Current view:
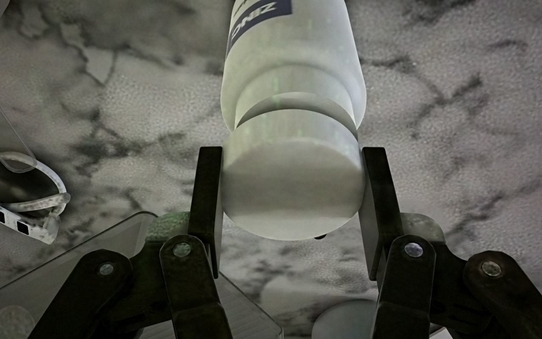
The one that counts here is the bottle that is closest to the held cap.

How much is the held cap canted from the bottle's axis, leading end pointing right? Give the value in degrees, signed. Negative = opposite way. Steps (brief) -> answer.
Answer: Leading end at (290, 165)
10 mm back along its center line: (291, 186)
If it were straight, that would be at (291, 185)
The difference has a component of 0.0 px right
At about 3.17 px/mm, that's 0.0 / 3.17 = 0.0 mm
Its tail end leans asin(0.0 / 10) = 0° that way
=> 0
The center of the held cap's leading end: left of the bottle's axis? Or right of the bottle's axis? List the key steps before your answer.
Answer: Leading end at (290, 165), bottle at (295, 145)
Gap along the axis ≈ 3.0 mm
Pushed straight on, it lands at (290, 159)
Its miss has a component of 6.3 px left
Scale that way ≈ 3.03 px/mm
Offset = 6.3 / 3.03 = 2.1 mm
=> left
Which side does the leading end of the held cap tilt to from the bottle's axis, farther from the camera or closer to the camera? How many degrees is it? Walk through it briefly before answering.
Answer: If it were straight, the held cap would be seen about 39° from end-on
It's seen about 43° from end-on
Its tail end leans 43 - 39 = 4° farther from the camera, so its leading end points closer to the camera
=> closer, 4°
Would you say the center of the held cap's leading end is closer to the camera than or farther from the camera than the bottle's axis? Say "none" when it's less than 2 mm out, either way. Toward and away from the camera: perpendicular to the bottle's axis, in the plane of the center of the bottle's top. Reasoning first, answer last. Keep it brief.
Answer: Leading end at (290, 165), bottle at (295, 145)
Gap along the axis ≈ 3.0 mm
Pushed straight on, it lands at (290, 159)
Its miss has a component of 14.0 px farther from the camera
Scale that way ≈ 2.4 px/mm
Offset = 14.0 / 2.4 = 5.8 mm
=> farther
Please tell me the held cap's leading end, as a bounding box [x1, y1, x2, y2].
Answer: [218, 108, 361, 212]
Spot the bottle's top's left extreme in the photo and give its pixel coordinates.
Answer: (233, 148)
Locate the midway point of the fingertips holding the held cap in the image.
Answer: (290, 164)
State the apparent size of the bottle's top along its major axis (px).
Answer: 125 px
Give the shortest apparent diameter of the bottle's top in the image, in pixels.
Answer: 99 px
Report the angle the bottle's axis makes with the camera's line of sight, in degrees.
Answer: 37°
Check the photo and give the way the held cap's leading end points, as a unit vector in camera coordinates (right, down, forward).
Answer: [-0.01, -0.69, 0.72]
